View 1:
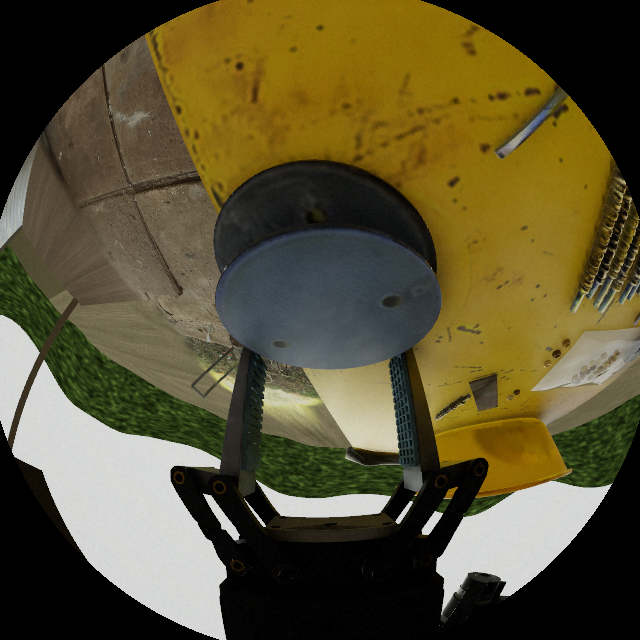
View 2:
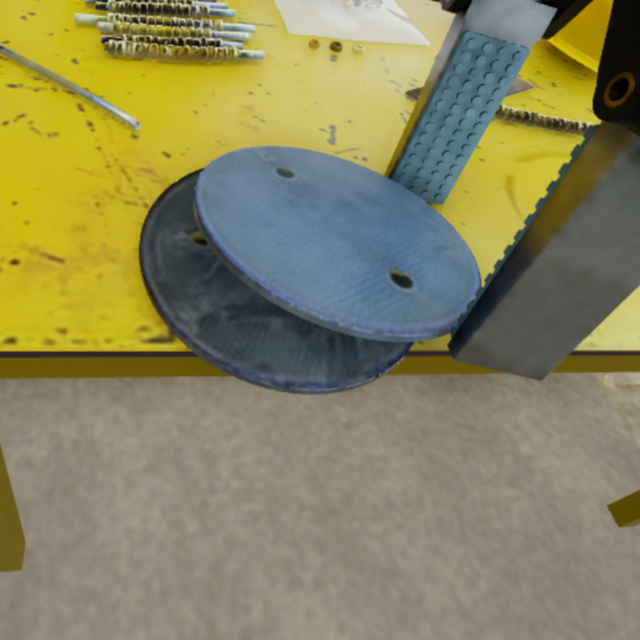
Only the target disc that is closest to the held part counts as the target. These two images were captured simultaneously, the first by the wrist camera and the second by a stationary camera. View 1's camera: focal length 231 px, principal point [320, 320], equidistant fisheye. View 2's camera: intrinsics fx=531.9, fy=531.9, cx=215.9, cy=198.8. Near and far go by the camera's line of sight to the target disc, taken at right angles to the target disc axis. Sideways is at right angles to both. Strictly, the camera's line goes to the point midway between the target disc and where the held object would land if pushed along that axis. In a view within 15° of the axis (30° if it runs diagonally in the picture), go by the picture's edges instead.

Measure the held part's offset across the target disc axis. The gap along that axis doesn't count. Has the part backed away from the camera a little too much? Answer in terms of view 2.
Yes
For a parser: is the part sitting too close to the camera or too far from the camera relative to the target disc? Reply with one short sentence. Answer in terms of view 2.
It is too far from the camera.
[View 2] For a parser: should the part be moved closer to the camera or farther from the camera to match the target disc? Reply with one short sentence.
It should be moved closer to the camera.
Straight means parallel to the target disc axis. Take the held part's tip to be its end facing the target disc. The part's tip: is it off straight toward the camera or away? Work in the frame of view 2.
Toward, by 10.1°.
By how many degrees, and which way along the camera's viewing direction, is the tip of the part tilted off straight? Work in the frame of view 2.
10.1° toward the camera
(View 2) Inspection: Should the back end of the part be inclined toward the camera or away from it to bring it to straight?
The back end should be inclined 10.1° toward the camera.
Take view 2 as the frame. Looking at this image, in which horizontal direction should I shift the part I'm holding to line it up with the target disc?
To the left.
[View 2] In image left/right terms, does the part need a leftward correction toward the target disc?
Yes
